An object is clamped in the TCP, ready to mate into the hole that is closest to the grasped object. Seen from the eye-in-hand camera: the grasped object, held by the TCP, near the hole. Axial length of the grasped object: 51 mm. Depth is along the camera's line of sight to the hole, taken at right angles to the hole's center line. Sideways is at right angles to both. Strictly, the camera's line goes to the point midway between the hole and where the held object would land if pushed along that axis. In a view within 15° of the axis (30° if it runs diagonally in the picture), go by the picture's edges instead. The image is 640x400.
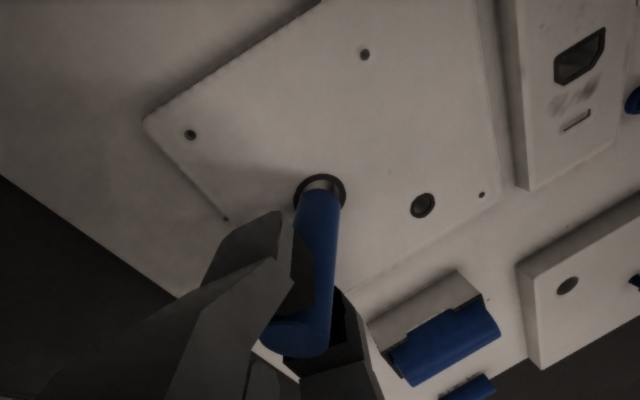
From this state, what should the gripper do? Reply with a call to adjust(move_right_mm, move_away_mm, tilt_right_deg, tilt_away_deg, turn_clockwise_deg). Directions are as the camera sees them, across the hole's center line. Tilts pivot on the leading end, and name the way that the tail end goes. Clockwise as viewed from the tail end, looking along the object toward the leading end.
adjust(1.3, 0.8, 22, 1, 0)
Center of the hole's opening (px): (320, 199)
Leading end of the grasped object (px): (319, 205)
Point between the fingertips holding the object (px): (300, 272)
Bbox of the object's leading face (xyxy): [299, 187, 340, 221]
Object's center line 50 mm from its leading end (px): (292, 340)
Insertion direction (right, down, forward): [-0.24, -0.44, 0.87]
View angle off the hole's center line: 30°
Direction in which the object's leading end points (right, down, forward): [0.12, -0.58, 0.81]
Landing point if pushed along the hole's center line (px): (316, 199)
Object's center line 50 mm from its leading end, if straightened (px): (376, 315)
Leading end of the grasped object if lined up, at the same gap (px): (323, 205)
